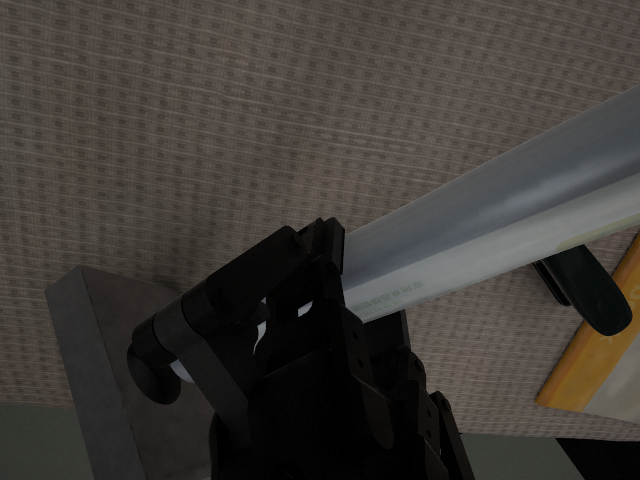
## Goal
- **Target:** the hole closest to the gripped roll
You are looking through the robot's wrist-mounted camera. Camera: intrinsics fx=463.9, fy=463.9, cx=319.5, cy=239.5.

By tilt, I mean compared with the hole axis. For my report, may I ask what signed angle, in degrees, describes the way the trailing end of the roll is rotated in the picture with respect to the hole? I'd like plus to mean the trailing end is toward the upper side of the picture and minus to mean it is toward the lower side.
-7.4°

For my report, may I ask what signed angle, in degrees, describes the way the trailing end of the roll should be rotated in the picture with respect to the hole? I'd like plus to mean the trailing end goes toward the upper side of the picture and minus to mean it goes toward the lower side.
+7.4°

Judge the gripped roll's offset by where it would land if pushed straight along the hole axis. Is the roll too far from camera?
Yes

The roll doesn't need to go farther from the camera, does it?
No, it doesn't.

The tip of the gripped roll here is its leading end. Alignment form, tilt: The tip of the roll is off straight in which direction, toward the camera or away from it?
The tip is off straight by 23.6° away from the camera.

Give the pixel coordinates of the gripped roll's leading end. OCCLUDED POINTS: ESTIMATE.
[193, 349]

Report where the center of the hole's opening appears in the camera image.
[155, 370]

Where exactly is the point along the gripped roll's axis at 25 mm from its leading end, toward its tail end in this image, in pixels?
[221, 337]

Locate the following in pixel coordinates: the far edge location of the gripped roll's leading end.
[216, 335]

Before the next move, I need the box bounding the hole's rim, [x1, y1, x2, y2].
[126, 339, 180, 404]

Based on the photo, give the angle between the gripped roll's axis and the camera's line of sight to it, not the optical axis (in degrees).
38.4

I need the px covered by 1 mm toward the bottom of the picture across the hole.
1.9

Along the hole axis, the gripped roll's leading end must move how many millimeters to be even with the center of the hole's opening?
17.8 mm

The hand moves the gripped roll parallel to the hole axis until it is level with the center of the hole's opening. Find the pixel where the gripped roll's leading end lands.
[169, 365]

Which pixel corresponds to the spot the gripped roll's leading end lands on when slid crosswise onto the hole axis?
[180, 353]

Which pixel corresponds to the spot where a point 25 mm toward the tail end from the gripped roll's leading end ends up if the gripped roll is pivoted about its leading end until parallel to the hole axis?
[228, 325]
